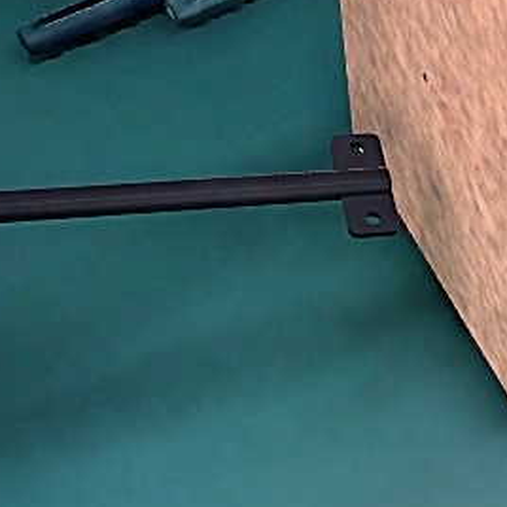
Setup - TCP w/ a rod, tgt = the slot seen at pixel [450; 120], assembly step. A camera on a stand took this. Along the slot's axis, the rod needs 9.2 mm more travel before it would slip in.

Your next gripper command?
Swing the rod's rear end 15° toward the bottom of the picture, pivoting on its leading end. Move the rod 5.5 mm toward the top of the picture and 9.3 mm nearer to the camera. Then push it straight in.
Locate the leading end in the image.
[389, 181]
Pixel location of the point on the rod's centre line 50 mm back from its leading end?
[29, 205]
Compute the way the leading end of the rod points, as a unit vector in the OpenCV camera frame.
[0.93, -0.08, 0.36]
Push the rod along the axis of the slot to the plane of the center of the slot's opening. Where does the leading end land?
[447, 161]
